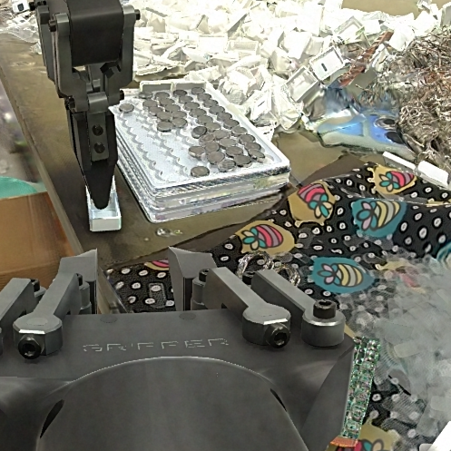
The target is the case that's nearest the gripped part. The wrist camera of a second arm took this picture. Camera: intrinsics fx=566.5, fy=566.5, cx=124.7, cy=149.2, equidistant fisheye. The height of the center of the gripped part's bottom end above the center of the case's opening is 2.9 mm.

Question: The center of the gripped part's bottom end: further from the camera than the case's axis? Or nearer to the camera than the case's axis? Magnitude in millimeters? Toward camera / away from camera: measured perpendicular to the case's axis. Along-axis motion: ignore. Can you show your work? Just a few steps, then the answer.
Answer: Lower end at (102, 203), case at (103, 205)
Gap along the axis ≈ 2.9 mm
Pushed straight in, it lands at (102, 207)
Its miss has a component of 2.3 px nearer to the camera
Scale that way ≈ 0.99 px/mm
Offset = 2.3 / 0.99 = 2.3 mm
=> Nearer, 2.3 mm
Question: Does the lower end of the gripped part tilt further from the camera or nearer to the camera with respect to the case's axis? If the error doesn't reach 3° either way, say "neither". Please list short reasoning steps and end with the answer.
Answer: If it were straight, the gripped part would be seen about 54° from end-on
It's seen about 62° from end-on
Its tail end leans 62 - 54 = 8° further from the camera, so its lower end points nearer to the camera
=> Nearer
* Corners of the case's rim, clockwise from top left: (89, 194), (114, 192), (118, 216), (91, 218)
